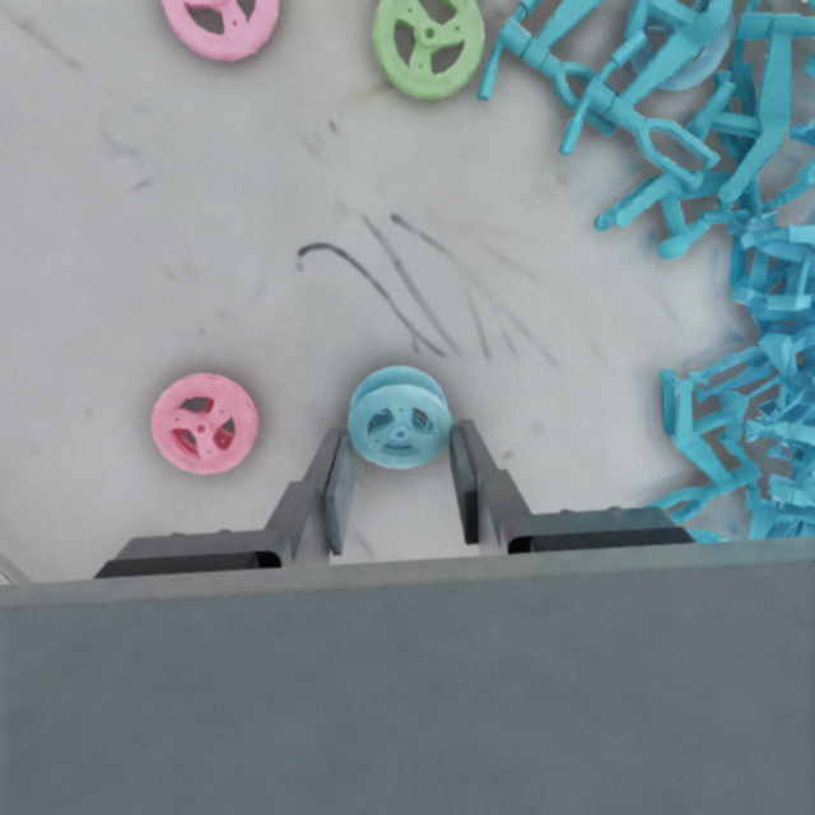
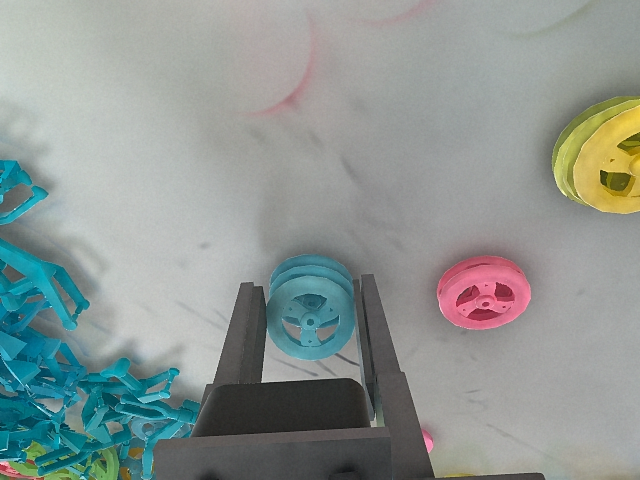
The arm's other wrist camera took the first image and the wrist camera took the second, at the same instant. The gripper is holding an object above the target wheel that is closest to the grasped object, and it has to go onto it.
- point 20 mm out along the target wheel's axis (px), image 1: (403, 435)
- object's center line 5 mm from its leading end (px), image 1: (400, 434)
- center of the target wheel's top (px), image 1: (399, 416)
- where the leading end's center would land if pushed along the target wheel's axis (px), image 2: (311, 303)
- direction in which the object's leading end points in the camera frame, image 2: [0.00, -0.29, 0.96]
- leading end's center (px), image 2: (310, 315)
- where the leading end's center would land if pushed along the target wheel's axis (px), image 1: (399, 418)
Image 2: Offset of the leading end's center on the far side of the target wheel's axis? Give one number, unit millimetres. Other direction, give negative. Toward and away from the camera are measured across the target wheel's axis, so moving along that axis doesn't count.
-0.5
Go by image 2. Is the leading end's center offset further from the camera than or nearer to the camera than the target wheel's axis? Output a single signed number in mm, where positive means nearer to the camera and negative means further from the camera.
0.5
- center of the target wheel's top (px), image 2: (311, 304)
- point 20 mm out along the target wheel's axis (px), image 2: (308, 351)
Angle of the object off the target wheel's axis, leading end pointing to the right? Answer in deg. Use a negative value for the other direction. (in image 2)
-1
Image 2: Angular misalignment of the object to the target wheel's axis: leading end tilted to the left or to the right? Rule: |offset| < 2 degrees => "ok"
ok
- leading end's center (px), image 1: (400, 423)
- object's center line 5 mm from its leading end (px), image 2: (310, 322)
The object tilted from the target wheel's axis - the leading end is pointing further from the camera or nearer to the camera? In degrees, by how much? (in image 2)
further, 24 degrees
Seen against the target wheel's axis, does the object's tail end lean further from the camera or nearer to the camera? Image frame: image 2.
nearer
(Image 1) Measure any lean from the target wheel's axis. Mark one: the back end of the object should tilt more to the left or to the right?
right
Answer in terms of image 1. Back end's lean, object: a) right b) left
b
